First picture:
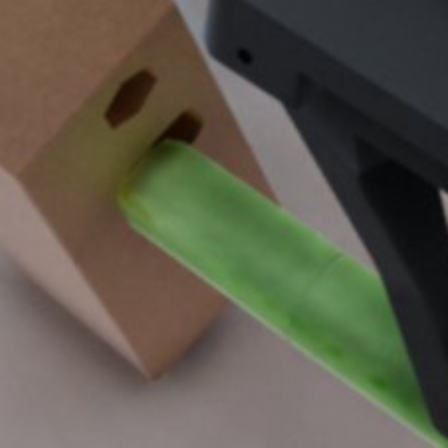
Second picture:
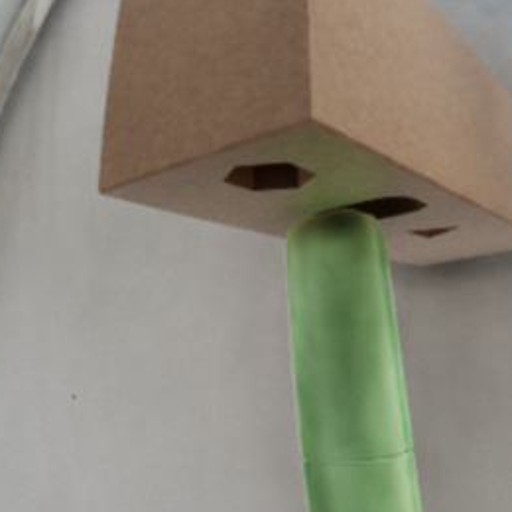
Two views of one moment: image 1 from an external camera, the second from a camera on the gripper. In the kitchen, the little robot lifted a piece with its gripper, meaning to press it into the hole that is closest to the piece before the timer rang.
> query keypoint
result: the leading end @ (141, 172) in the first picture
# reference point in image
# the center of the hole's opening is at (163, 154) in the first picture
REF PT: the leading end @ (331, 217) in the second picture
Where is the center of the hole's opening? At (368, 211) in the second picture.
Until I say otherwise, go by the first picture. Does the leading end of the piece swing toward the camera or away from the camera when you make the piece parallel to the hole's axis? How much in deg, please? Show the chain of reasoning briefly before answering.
Leading end at (141, 172)
50 mm back along its center line: (379, 341)
If it were straight, that would be at (370, 356)
The difference has a component of 2.2 px toward the camera
At about 2.06 px/mm, that's 2.2 / 2.06 = 1.1 mm
Its rear end leans asin(1.1 / 50) = 1° that way, so its leading end points away from the camera
Final answer: 1 deg toward

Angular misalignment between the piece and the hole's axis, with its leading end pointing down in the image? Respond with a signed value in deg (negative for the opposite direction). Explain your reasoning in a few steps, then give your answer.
Leading end at (141, 172)
50 mm back along its center line: (379, 341)
If it were straight, that would be at (370, 356)
The difference has a component of 17.3 px up in the image
At about 6.39 px/mm, that's 17.3 / 6.39 = 2.7 mm
Its rear end leans asin(2.7 / 50) = 3° that way, so its leading end points down in the image
Final answer: 3

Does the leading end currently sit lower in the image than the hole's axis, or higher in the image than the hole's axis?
Lower

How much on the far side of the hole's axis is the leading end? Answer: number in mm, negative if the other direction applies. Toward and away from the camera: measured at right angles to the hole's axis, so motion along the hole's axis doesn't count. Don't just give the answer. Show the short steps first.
The first picture: leading end at (141, 172), hole at (163, 154)
The second picture: leading end at (331, 217), hole at (368, 211)
Let g be the gap along the axis, d the offset away from the first picture's camera, and s the offset downward in the first picture
s ≈ 4.5 mm
In the first picture it looks -1.0 mm out along the axis: 0.92 g + 0.39 d = -1.0
In the second picture it looks -6.0 mm across the axis (right is positive): 0.61 d - 0.79 s = -6.0
Solving: g = 0.6 mm, d = -4.0 mm
Final answer: -4.0

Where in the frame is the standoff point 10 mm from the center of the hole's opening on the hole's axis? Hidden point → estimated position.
(208, 189)

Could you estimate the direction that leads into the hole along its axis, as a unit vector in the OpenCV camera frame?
[-0.72, -0.58, 0.38]

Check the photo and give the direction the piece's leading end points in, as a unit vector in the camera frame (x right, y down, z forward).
[-0.75, -0.53, 0.40]

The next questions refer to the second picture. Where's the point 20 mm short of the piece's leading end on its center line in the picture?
(343, 342)

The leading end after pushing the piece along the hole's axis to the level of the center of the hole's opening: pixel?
(331, 213)

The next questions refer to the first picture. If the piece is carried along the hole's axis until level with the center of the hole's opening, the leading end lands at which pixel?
(138, 169)
